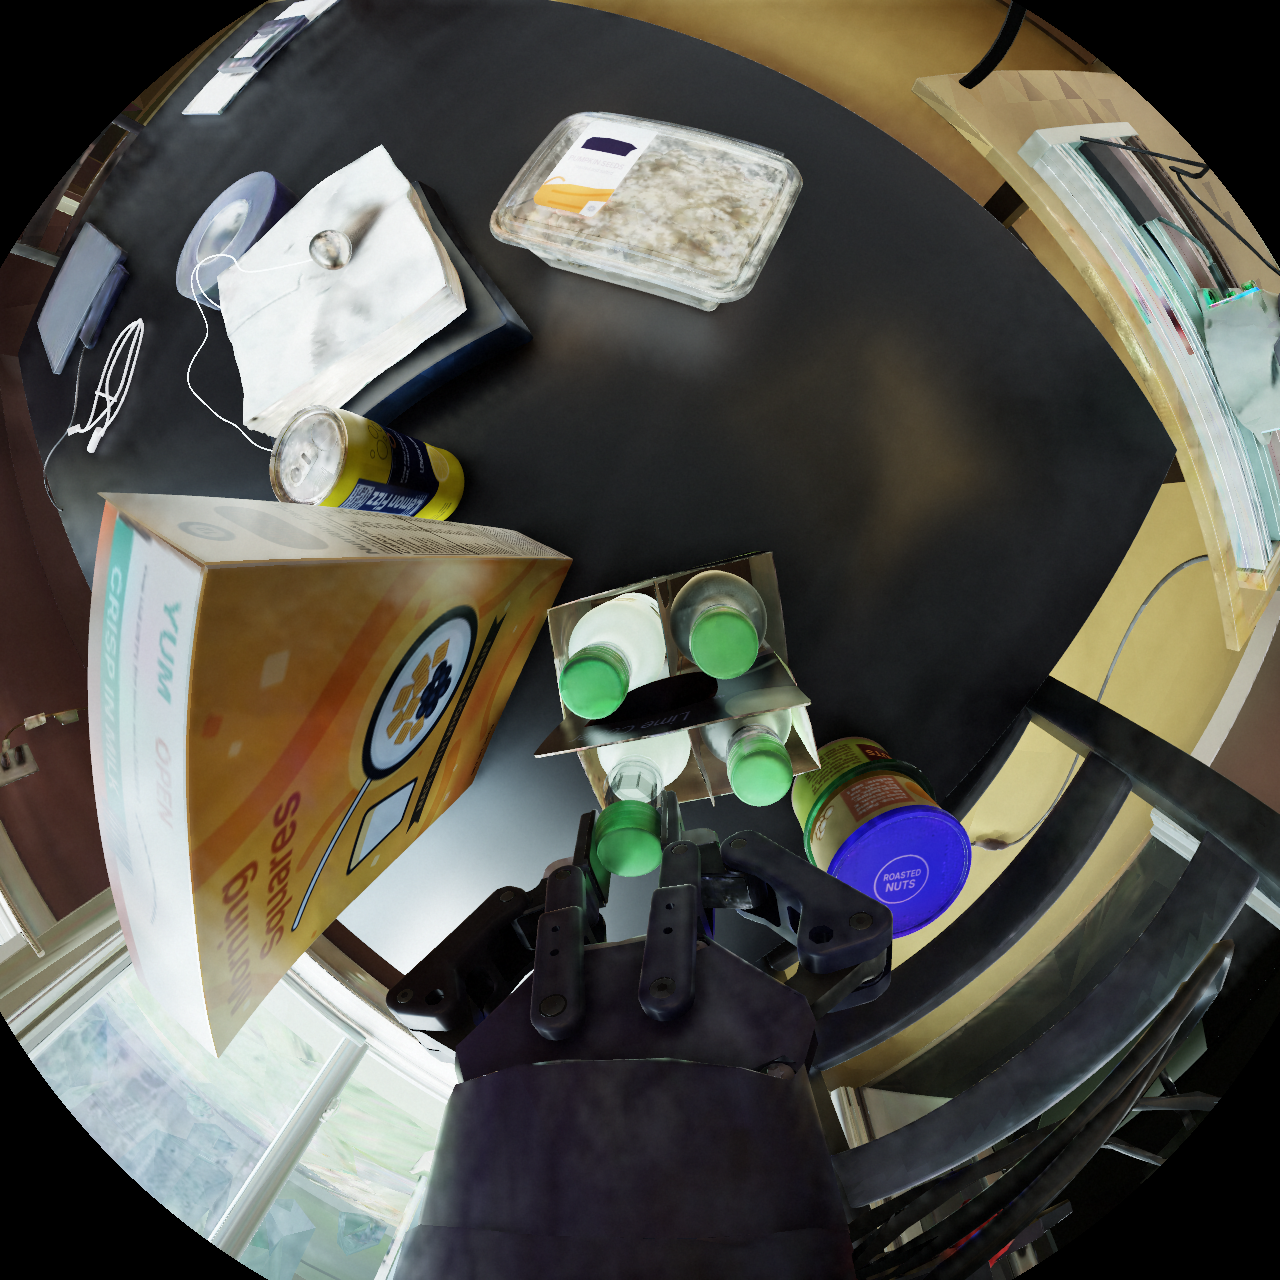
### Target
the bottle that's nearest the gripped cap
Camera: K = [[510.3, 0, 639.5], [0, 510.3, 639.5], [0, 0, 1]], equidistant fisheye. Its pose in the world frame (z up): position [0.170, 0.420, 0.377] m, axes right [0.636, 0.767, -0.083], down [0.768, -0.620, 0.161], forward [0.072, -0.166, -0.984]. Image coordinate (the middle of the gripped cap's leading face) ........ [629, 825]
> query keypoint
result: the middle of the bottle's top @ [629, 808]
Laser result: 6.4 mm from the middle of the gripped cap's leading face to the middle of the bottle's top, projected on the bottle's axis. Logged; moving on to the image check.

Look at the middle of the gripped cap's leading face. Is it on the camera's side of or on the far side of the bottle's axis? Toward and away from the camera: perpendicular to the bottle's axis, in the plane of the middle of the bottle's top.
Far side

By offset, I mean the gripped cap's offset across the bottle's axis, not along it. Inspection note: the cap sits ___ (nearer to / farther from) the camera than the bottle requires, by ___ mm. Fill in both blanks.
Farther from, 3.9 mm

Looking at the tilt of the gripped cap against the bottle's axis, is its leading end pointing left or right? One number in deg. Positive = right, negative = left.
-7.9

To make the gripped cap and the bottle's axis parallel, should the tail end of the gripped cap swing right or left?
Left

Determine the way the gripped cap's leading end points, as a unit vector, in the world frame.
[-0.16, -0.03, -0.99]

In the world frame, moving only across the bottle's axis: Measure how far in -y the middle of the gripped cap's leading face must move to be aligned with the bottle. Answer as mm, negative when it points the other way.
-2.2

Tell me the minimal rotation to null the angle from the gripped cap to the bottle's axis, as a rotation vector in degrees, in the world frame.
[2, -9, 0]

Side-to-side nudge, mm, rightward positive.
-1.3 mm

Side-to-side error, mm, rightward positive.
1.3 mm

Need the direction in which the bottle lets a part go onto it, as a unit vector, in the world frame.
[0.00, 0.00, -1.00]

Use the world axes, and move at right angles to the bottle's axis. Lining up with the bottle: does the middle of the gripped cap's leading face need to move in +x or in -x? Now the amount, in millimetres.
-x, 3.5 mm
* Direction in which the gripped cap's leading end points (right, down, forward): [-0.04, -0.26, 0.96]
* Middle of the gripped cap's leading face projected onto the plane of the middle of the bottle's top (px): [631, 817]
